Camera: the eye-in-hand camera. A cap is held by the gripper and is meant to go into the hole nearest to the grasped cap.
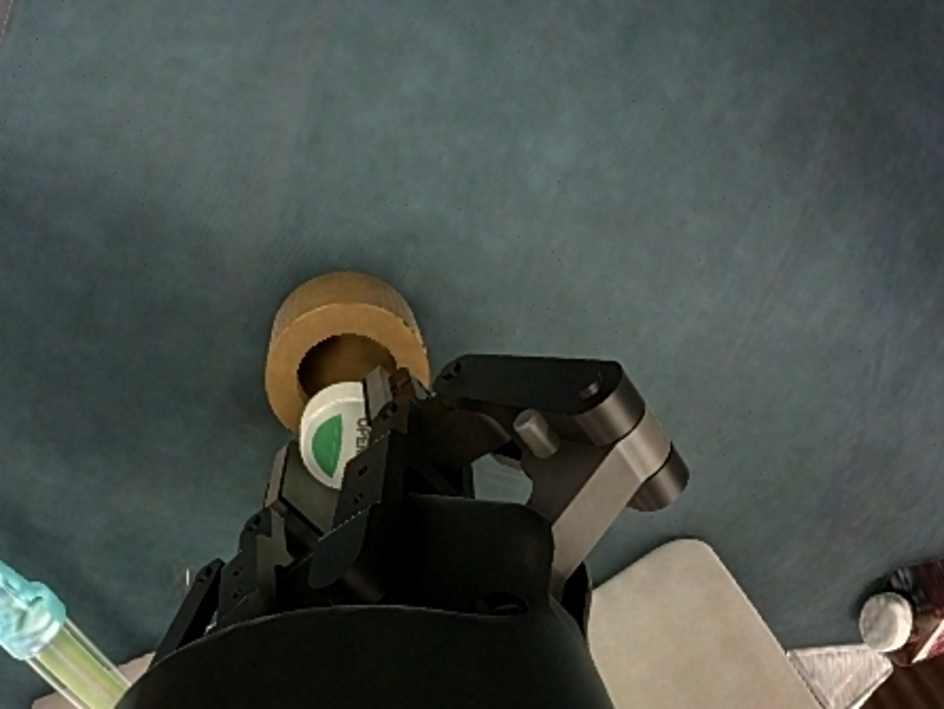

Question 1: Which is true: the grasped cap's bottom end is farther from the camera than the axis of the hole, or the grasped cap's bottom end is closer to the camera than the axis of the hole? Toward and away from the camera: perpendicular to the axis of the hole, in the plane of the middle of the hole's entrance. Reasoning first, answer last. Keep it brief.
Leading end at (350, 428), hole at (348, 381)
Gap along the axis ≈ 4.2 mm
Pushed straight in, it lands at (349, 421)
Its miss has a component of 39.8 px farther from the camera
Scale that way ≈ 2.78 px/mm
Offset = 39.8 / 2.78 = 14.3 mm
=> Farther
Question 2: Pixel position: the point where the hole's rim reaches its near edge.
(344, 333)
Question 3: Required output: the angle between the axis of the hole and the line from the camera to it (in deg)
27°
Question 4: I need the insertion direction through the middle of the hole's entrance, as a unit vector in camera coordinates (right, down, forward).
[-0.09, -0.51, 0.86]
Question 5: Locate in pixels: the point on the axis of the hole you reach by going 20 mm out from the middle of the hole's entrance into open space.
(351, 413)
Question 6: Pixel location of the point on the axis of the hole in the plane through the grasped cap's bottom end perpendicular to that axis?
(348, 387)
